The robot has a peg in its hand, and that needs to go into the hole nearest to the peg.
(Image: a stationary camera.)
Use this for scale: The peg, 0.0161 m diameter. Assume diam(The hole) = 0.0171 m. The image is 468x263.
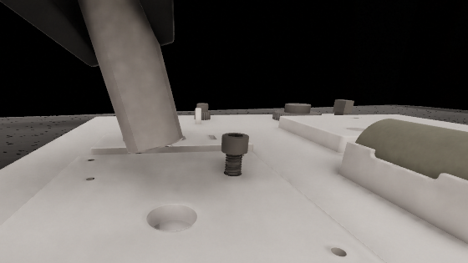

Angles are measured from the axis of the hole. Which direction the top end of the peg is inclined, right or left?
It is inclined to the left.

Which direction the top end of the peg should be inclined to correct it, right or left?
It should be inclined to the right.

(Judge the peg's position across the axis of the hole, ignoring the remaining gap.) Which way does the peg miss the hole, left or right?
left

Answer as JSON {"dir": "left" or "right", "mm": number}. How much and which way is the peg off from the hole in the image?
{"dir": "left", "mm": 3.8}

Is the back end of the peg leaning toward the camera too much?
No

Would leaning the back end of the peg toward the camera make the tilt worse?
No

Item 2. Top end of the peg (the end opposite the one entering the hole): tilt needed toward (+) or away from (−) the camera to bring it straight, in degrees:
8°

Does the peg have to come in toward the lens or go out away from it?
out

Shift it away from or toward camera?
Away

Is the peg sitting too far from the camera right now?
No
